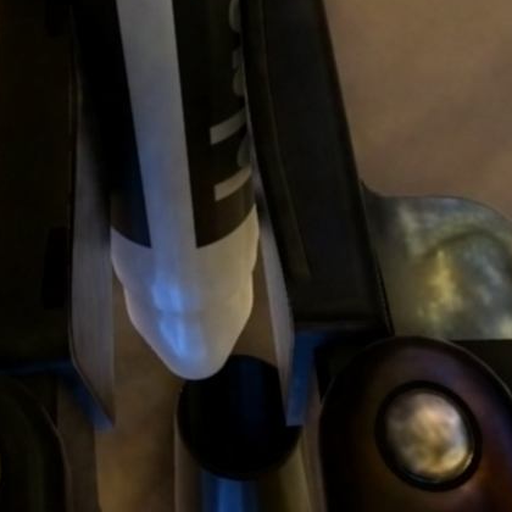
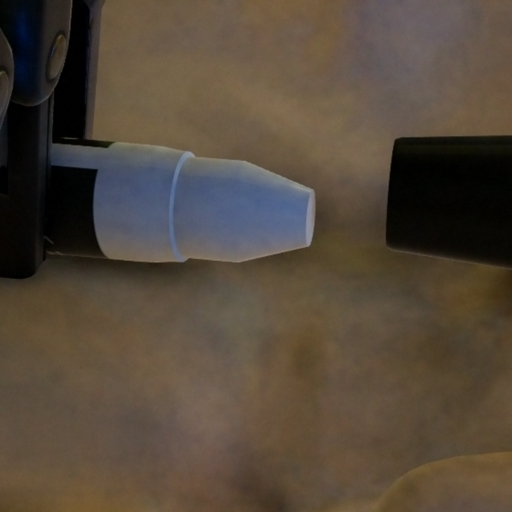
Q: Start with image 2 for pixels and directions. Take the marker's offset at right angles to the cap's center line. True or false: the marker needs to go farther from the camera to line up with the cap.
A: True
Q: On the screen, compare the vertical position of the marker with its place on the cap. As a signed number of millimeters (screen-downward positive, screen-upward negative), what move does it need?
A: -4.2 mm
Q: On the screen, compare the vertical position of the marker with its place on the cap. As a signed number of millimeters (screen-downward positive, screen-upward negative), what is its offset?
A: +4.2 mm
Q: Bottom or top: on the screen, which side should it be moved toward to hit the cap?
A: top
